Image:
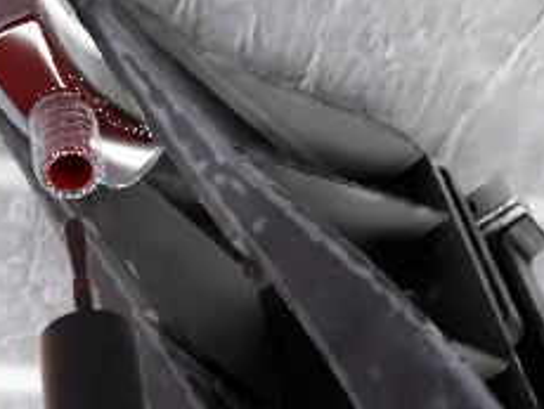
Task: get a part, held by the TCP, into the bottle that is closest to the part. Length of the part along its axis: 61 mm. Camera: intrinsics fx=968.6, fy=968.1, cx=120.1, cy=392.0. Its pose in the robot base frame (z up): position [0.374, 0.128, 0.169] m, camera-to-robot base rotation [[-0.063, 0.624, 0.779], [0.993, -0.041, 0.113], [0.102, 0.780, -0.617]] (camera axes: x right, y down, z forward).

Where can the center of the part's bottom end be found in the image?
(73, 222)
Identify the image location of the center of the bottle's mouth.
(70, 173)
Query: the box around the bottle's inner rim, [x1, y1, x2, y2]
[48, 155, 92, 190]
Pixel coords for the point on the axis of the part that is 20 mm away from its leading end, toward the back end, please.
(84, 315)
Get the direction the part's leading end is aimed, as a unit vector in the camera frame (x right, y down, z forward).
[-0.11, -0.81, 0.57]
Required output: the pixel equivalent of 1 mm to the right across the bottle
6.0
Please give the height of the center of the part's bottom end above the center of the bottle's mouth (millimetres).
6.7
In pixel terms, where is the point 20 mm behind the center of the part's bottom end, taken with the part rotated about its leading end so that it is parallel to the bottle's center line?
(83, 310)
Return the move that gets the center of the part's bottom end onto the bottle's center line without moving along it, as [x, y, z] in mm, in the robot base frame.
[-4.8, -0.2, 0.0]
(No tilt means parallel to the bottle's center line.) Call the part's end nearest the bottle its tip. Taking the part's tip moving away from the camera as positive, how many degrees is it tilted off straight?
-3°
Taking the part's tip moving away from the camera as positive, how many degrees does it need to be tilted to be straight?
3°
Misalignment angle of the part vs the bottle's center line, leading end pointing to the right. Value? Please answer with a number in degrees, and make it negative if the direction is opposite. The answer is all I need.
0
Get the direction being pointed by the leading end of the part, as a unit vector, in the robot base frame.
[-0.06, -0.01, -1.00]
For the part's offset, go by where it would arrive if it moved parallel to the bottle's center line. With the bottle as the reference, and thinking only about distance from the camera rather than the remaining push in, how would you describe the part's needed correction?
Closer to the camera
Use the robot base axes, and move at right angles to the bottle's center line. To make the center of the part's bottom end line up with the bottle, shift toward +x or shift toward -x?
-x
